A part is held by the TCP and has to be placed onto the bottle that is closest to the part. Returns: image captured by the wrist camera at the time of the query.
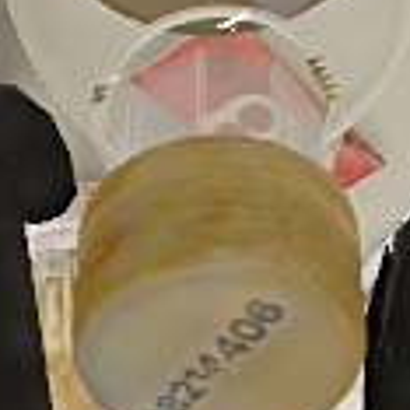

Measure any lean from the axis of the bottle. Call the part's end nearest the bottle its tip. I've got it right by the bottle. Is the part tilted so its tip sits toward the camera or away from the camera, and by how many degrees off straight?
Tip toward the camera, 1.7°
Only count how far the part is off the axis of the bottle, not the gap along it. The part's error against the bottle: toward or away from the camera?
Toward
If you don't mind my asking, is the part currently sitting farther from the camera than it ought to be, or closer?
closer
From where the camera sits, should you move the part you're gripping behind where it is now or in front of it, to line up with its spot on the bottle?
Behind
